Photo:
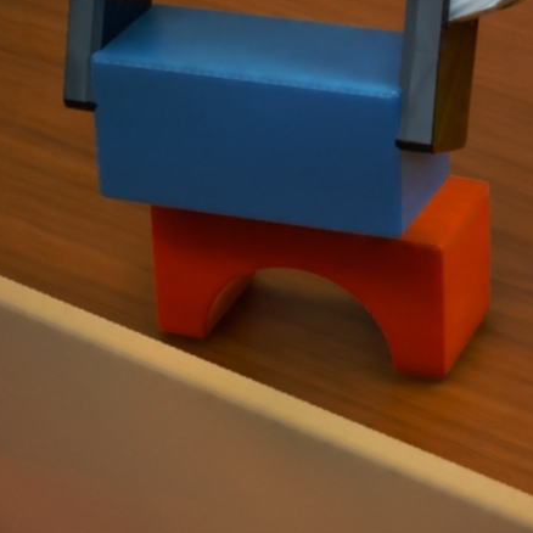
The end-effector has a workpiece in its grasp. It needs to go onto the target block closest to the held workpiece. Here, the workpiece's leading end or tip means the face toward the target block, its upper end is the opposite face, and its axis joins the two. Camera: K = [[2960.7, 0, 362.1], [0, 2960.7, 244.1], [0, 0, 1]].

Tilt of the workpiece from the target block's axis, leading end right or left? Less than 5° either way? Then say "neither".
neither
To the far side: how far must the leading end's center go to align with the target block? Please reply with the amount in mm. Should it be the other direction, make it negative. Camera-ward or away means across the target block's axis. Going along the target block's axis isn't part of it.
18.9
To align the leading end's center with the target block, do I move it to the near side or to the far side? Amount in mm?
far side, 18.9 mm
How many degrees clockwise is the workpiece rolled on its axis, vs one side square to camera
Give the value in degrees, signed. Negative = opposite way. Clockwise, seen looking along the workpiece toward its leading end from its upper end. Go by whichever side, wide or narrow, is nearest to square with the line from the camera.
23
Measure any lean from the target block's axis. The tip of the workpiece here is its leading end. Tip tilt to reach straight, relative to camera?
2° away from the camera.
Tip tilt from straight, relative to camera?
2° toward the camera.
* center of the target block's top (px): x=320, y=190
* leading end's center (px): x=274, y=188
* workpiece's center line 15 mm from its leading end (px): x=271, y=114
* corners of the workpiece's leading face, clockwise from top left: x=96, y=199, x=158, y=139, x=451, y=178, x=400, y=242
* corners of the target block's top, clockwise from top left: x=206, y=137, x=491, y=179, x=444, y=247, x=148, y=201
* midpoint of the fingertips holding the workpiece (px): x=260, y=155
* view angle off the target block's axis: 63°
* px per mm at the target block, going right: 5.2
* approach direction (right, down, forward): [0.01, 0.88, 0.47]
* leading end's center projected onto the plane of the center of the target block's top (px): x=276, y=237
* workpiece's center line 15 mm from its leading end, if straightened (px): x=272, y=116
